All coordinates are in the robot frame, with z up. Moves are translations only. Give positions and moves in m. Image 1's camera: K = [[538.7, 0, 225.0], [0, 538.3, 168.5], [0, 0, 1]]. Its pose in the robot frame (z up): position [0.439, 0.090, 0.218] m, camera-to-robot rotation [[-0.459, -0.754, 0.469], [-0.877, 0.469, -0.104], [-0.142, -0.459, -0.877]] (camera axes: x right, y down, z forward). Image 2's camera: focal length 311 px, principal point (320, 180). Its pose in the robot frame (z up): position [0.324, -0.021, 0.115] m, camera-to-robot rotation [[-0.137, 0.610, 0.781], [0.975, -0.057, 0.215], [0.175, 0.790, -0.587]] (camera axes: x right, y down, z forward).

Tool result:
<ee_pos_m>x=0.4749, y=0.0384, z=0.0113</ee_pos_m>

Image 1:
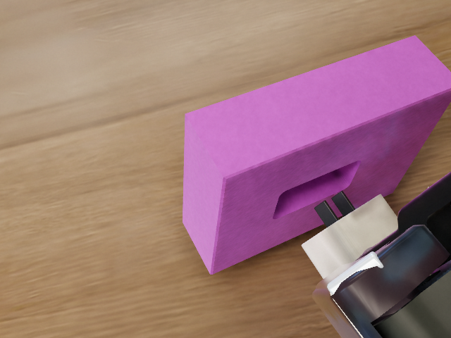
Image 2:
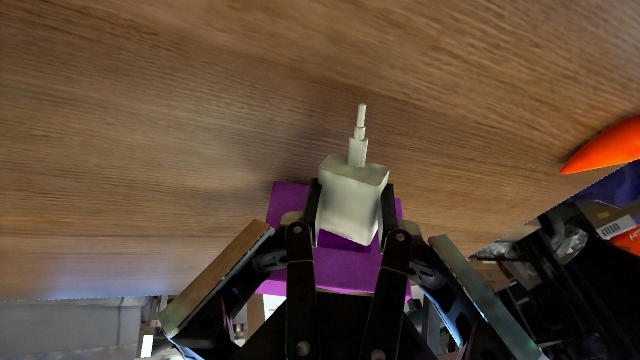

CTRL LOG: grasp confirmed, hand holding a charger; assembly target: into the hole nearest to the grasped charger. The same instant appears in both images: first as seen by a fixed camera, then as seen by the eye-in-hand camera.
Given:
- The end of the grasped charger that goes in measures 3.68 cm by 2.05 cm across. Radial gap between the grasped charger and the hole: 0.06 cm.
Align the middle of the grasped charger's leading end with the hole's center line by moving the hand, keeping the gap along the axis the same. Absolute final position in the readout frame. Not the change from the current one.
x=0.4749, y=0.0393, z=0.0079
